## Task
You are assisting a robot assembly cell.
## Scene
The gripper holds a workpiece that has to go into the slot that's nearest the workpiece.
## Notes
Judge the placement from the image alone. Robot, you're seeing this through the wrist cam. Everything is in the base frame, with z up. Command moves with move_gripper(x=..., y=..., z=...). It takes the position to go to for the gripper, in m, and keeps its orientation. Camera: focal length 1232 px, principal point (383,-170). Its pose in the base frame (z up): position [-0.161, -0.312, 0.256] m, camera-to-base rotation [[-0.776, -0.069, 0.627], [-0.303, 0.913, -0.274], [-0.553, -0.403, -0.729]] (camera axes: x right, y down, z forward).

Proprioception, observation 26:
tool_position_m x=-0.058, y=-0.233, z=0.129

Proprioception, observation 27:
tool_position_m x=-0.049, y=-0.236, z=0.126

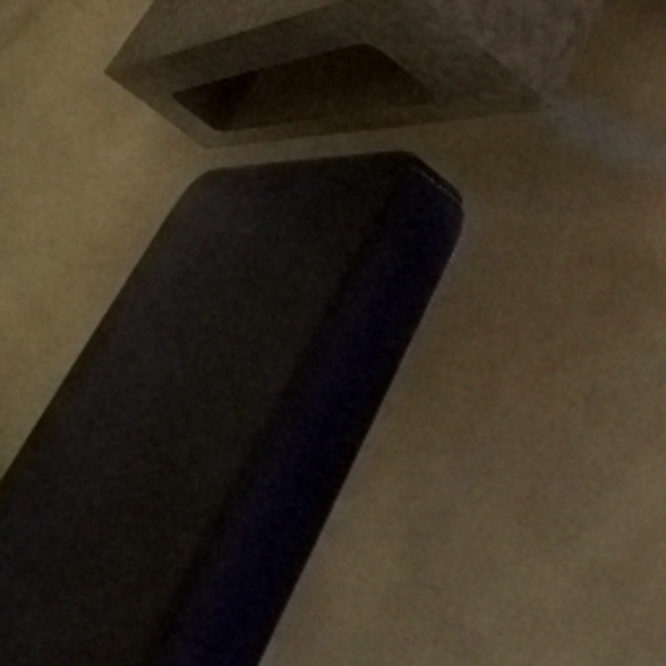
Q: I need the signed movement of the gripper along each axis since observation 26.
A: x=0.009, y=-0.003, z=-0.003
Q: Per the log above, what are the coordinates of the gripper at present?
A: x=-0.049, y=-0.236, z=0.126
